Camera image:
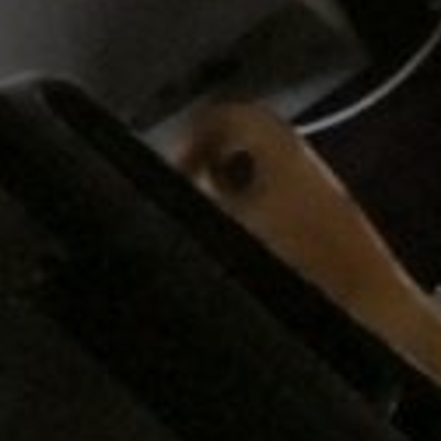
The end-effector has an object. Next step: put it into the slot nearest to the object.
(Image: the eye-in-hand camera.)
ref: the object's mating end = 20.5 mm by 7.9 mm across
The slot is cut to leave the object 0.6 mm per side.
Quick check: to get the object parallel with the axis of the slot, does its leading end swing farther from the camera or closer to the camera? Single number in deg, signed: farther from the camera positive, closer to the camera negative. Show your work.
If it were straight, the object would be seen about 74° from end-on
It's seen about 73° from end-on
Its back end leans 74 - 73 = 1° closer to the camera, so its leading end points farther from the camera
Answer: -1
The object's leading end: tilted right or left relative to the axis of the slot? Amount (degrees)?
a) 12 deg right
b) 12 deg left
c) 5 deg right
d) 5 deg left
b
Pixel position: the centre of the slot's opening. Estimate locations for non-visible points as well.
(182,97)
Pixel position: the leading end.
(197,123)
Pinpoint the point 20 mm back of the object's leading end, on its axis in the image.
(281,216)
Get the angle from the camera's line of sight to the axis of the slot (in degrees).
72
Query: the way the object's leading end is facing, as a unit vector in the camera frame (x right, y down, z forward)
[-0.68, -0.70, 0.22]
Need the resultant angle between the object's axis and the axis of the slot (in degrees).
12
